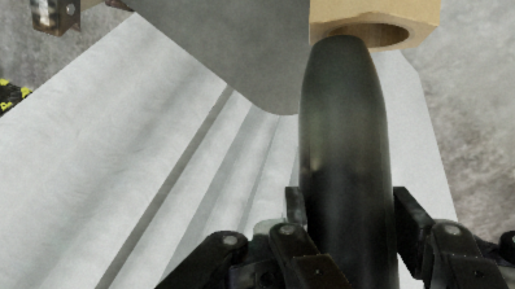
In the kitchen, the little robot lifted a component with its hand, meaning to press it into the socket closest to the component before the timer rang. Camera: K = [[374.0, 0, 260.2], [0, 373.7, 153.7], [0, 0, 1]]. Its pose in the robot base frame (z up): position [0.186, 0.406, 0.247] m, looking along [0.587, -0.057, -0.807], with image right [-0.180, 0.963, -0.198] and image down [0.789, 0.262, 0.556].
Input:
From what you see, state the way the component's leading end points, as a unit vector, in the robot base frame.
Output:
[-0.65, -0.27, -0.71]
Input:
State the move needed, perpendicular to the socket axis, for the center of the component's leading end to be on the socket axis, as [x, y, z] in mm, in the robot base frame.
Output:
[-1.9, 13.0, -2.1]
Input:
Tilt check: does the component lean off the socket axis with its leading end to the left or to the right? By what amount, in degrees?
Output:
6 degrees left
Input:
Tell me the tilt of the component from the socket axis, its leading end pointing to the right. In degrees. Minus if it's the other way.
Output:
-6
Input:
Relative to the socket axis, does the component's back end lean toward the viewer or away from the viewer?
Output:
toward
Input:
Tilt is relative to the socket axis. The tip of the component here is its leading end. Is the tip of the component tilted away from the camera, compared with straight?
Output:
Yes
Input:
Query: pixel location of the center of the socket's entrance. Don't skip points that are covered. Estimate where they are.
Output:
(367, 36)
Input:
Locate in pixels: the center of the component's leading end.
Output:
(337, 46)
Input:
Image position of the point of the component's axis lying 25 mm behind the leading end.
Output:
(340, 97)
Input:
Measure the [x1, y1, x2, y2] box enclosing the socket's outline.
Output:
[327, 23, 409, 48]
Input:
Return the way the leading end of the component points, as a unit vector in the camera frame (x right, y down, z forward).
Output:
[0.00, -0.98, 0.21]
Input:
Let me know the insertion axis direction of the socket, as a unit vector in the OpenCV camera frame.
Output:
[0.06, -1.00, 0.00]
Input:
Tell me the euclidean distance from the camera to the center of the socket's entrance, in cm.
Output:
18.9 cm
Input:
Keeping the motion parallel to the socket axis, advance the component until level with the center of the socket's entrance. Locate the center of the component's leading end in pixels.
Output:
(338, 35)
